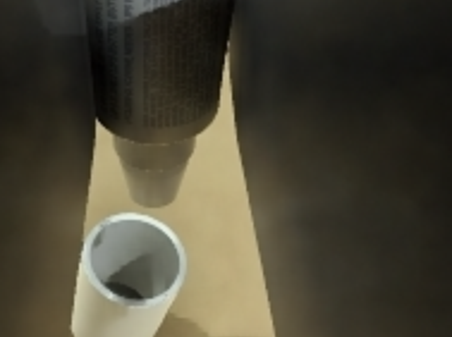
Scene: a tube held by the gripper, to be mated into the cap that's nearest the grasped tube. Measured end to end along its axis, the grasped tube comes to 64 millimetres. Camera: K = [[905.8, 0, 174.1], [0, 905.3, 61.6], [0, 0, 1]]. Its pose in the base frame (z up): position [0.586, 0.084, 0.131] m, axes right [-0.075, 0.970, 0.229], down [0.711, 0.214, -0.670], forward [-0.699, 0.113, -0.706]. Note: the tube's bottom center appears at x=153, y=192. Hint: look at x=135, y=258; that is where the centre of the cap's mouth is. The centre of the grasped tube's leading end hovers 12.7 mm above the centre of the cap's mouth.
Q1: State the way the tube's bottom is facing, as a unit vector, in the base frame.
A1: [0.14, 0.20, -0.97]
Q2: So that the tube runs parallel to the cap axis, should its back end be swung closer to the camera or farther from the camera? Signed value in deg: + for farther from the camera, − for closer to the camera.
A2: -6
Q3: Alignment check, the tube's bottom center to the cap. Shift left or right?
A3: right
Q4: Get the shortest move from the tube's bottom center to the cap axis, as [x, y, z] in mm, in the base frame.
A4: [2.5, 0.4, 0.0]
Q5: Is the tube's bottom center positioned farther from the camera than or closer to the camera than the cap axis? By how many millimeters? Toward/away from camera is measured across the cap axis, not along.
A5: farther, 2.4 mm
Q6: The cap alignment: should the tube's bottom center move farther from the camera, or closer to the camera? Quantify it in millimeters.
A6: closer, 2.4 mm
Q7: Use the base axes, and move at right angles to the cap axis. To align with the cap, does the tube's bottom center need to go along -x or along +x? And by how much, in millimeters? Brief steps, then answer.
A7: Move right ≈ 0.9 mm, along [0.20, 0.98, 0.00]
Move farther from the camera ≈ -2.4 mm, along [-0.98, 0.20, 0.00]
x: 0.9 × 0.2 + -2.4 × -0.98 = 2.5 mm
Answer: +x, 2.5 mm
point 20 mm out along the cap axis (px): x=166, y=176
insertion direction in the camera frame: [-0.23, 0.67, 0.71]
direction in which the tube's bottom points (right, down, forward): [-0.04, 0.79, 0.61]
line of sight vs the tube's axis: 44°
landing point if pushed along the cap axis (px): x=134, y=242
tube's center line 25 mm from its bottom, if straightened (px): x=199, y=67
